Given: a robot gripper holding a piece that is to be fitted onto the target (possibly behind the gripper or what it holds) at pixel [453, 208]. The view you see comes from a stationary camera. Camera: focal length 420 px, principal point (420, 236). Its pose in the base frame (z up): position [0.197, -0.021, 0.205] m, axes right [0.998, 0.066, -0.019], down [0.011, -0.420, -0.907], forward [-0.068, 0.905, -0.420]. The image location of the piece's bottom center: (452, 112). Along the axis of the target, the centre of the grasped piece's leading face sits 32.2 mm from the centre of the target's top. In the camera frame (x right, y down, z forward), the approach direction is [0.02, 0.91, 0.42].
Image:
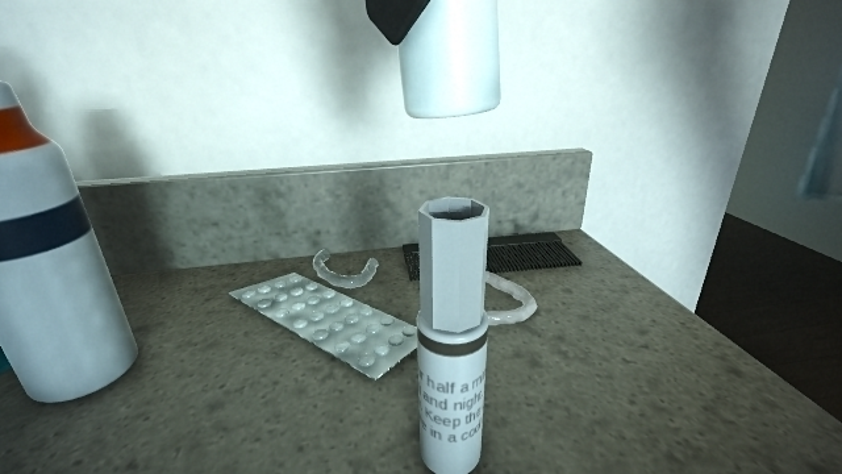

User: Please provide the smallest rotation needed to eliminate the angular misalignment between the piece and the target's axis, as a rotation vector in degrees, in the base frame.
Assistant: [2, 5, 0]
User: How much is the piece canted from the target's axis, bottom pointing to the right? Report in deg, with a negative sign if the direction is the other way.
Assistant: 5
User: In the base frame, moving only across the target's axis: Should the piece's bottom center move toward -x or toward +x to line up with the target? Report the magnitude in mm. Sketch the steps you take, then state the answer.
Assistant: Move to the right ≈ 0.8 mm, along [1.00, -0.01, 0.00]
Move away from the viewer ≈ -0.5 mm, along [0.01, 1.00, 0.00]
x: 0.8 × 1.0 + -0.5 × 0.01 = 0.8 mm
So: 0.8 mm +x
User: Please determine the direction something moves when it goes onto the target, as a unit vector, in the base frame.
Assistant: [0.00, 0.00, -1.00]
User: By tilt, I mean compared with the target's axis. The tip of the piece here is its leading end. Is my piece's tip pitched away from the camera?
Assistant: No.
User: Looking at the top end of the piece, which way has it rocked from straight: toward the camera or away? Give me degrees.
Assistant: Away from the camera, 2°
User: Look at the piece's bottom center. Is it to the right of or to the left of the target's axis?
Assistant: Left
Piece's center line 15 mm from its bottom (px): (448, 60)
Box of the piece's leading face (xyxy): [406, 105, 500, 119]
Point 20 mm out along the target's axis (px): (454, 150)
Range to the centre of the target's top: 14.6 cm
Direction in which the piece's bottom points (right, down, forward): [0.11, 0.92, 0.38]
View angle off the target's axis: 69 degrees
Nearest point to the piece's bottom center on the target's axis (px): (455, 112)
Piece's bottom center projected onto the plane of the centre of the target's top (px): (451, 208)
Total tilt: 6 degrees
